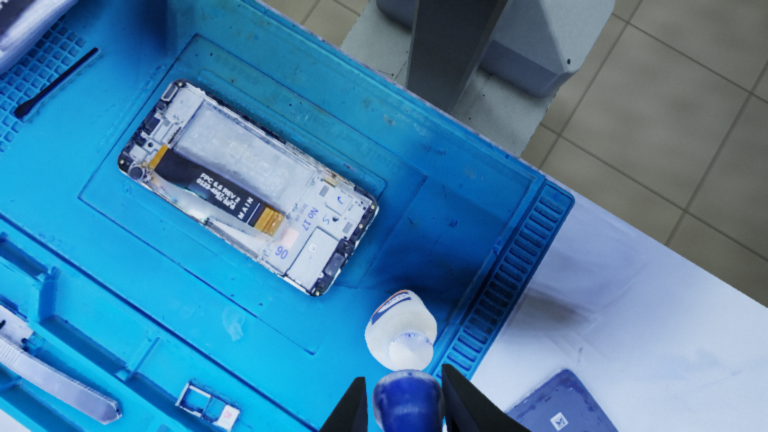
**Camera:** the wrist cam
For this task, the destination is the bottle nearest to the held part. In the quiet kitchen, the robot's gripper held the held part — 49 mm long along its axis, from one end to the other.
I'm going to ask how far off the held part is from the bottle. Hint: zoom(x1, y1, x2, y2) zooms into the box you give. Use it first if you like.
zoom(300, 272, 460, 432)
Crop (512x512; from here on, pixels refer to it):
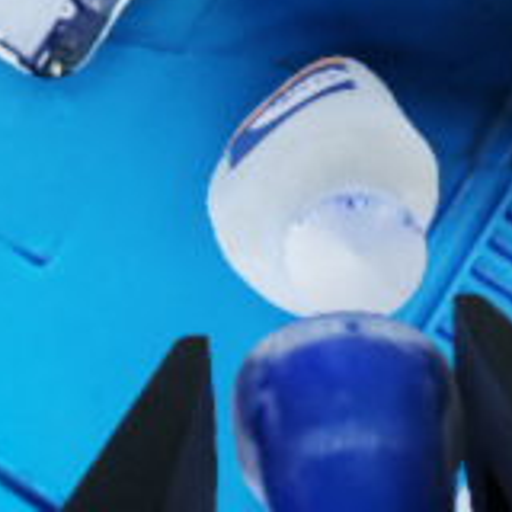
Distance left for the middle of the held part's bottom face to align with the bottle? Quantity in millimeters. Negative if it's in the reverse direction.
-4.3
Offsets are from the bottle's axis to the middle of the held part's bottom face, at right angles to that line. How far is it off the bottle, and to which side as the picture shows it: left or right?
4.3 mm to the left
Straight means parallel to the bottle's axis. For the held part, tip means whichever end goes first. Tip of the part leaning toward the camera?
Yes
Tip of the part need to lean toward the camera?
No
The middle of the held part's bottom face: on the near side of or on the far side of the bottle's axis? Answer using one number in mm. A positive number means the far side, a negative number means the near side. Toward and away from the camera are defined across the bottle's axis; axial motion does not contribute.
+4.8
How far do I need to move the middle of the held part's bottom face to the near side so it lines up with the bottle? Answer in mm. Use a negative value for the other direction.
+4.8
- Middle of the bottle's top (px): [355, 255]
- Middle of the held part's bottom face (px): [342, 396]
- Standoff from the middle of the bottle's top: 25.1 mm
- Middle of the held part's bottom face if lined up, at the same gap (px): [375, 339]
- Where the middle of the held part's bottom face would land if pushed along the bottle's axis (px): [328, 300]
